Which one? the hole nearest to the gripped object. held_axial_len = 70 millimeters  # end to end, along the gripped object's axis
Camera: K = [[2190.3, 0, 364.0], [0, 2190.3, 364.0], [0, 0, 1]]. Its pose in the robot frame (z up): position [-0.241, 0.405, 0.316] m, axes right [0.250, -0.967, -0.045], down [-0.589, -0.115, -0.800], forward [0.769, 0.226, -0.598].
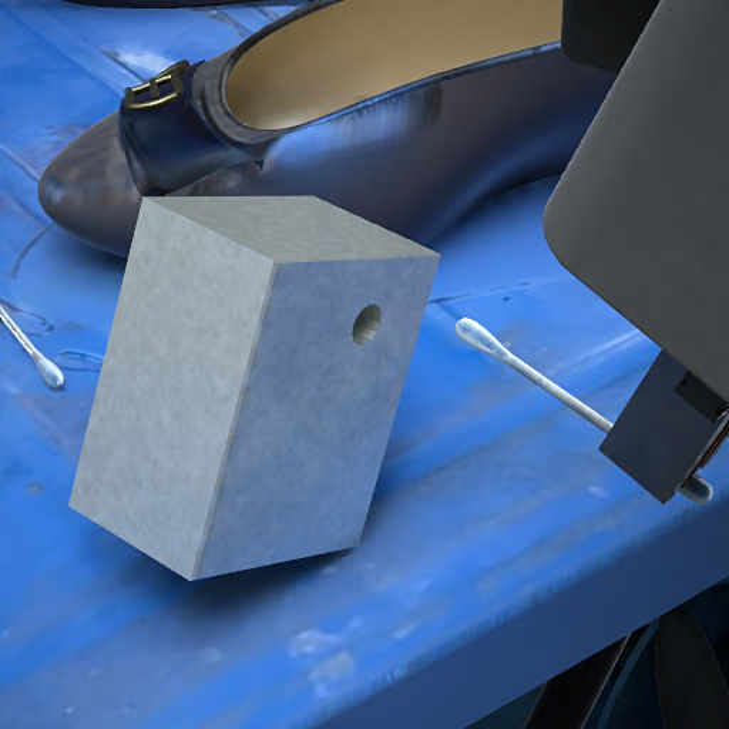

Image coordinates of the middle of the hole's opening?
[366, 324]
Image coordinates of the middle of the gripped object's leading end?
[459, 324]
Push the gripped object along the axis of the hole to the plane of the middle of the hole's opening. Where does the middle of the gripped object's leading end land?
[365, 279]
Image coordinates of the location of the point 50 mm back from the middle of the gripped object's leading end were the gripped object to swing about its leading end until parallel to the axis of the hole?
[665, 422]
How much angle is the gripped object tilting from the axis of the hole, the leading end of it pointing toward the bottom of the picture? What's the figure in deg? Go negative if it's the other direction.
-7
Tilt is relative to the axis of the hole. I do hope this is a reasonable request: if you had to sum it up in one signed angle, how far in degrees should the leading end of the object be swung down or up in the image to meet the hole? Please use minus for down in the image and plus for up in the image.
-7°
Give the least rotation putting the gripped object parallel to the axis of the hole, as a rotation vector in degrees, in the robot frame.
[1, 0, 11]
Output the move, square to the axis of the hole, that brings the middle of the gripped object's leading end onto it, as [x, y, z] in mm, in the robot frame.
[-0.4, 0.2, -11.1]
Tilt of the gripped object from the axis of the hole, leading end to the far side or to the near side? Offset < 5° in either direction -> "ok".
Far side
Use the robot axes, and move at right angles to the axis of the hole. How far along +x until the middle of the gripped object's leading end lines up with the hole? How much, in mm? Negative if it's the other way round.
-0.4
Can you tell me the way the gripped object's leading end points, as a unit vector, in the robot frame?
[0.62, 0.78, -0.02]
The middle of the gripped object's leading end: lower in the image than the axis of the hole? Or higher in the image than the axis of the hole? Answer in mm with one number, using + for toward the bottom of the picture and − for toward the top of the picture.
-8.2
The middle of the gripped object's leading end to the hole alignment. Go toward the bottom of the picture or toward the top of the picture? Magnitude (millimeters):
Down, 8.2 mm
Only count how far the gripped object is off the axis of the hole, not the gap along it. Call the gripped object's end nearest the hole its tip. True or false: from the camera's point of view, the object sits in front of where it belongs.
True
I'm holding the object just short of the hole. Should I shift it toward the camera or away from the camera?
I should shift it away from the camera.
